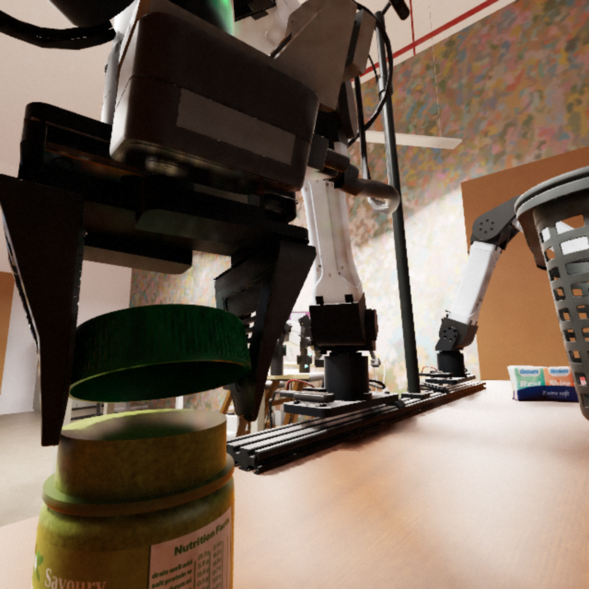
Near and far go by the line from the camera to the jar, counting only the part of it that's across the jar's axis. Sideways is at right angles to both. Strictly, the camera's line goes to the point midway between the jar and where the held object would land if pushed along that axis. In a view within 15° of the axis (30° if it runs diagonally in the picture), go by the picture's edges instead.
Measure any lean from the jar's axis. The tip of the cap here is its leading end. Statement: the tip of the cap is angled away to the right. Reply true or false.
true
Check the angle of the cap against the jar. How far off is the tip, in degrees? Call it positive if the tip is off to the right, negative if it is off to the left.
+5°
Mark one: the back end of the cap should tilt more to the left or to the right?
right
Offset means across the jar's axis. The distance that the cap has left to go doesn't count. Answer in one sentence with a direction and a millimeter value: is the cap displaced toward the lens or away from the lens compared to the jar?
It is displaced 6 mm toward the lens.
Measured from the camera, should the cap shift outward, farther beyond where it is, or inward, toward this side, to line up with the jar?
Outward
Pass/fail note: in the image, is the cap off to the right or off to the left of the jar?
Off to the right
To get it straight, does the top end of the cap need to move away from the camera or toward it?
Toward
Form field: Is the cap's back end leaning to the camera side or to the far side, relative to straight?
The back end leans 16° to the far side.
